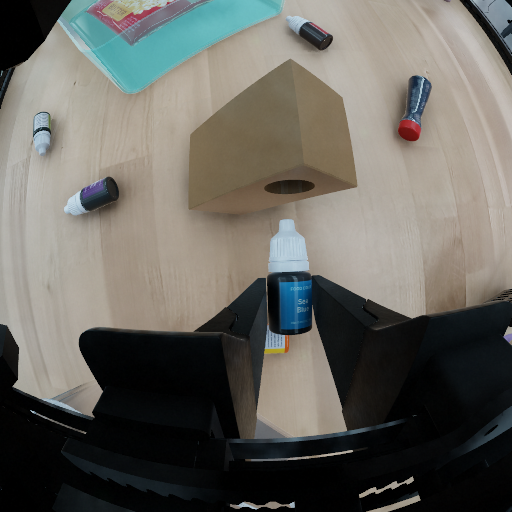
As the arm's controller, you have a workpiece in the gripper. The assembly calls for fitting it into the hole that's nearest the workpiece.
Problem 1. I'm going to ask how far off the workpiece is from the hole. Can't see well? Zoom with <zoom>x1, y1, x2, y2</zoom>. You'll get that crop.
<zoom>160, 100, 390, 330</zoom>
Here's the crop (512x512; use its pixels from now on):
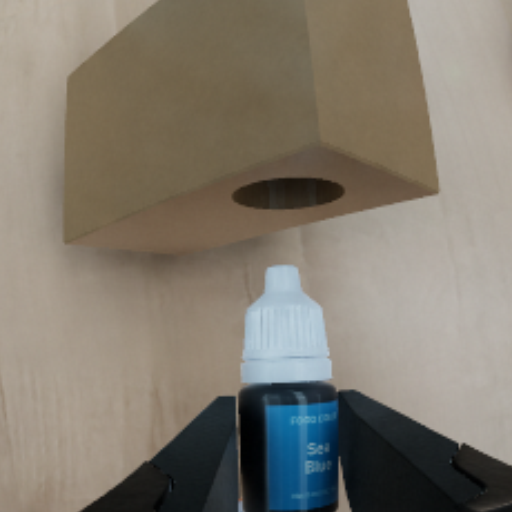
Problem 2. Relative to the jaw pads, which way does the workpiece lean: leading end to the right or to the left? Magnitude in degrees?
0.0°
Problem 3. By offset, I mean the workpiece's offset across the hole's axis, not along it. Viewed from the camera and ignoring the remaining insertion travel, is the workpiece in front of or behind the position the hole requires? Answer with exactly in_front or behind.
behind
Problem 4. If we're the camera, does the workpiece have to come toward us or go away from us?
toward us
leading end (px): (281,267)
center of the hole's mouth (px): (288,194)
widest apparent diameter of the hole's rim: 114 px
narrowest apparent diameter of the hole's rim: 32 px
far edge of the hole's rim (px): (288,209)
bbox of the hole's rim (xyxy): [231, 177, 344, 209]
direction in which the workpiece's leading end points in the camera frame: [-0.04, -1.00, 0.02]
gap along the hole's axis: 13.3 mm
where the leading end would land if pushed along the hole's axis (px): (277,200)
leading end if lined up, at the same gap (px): (292,263)
